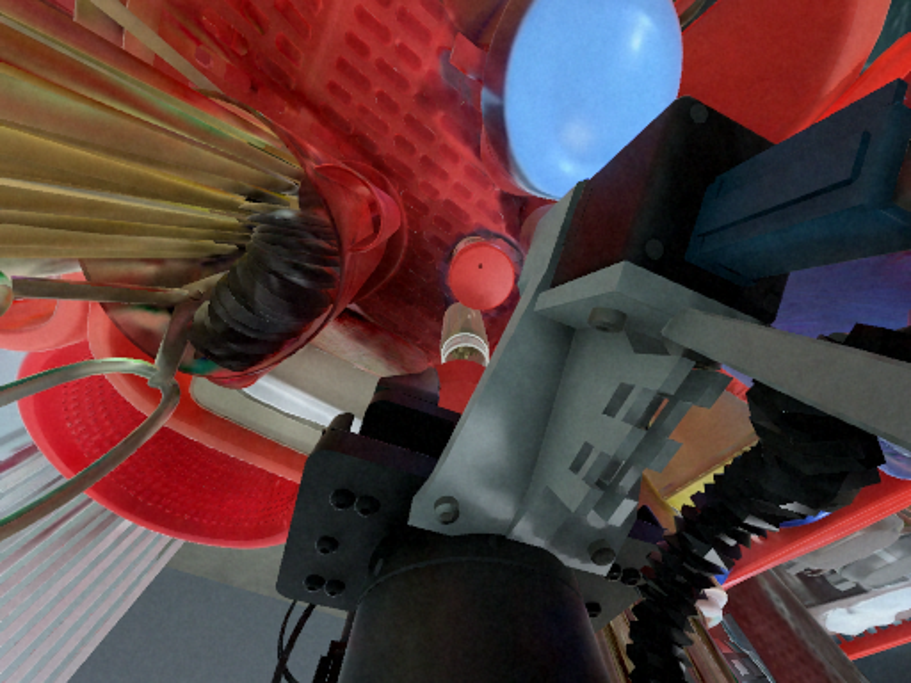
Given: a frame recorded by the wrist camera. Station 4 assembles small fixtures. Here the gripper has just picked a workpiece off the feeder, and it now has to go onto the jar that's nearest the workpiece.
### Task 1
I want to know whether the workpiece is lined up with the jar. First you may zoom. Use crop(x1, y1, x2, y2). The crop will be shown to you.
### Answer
crop(380, 260, 560, 440)
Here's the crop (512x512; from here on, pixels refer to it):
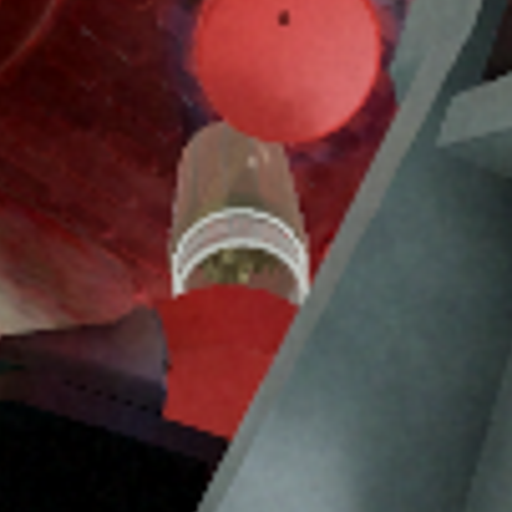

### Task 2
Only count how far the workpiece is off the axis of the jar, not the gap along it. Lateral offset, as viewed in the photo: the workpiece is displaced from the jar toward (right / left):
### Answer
Left

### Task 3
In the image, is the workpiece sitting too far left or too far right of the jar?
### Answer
Left

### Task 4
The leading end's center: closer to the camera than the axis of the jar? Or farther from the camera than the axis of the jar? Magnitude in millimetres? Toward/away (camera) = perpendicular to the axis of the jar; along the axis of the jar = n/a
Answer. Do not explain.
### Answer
closer, 0.8 mm

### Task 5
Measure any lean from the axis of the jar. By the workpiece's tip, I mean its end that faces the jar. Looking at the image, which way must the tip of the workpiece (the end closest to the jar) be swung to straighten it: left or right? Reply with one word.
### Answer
left

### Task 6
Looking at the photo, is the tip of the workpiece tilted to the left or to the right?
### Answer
To the right.

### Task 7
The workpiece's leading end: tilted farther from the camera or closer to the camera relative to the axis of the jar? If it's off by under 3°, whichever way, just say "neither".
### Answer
closer

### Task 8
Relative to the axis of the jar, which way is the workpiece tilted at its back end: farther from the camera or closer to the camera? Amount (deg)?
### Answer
farther, 11.3°
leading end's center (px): [233, 357]
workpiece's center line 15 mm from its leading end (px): [227, 409]
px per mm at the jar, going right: 3.9
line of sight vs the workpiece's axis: 45.6°
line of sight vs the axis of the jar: 29.8°
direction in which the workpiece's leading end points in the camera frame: [0.10, -0.59, 0.80]

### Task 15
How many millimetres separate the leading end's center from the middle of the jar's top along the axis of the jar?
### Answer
Unclear at this size: roughly 15 to 36 mm. A closer look would settle it.
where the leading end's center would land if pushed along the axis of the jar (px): [231, 298]
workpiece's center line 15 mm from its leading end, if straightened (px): [235, 398]
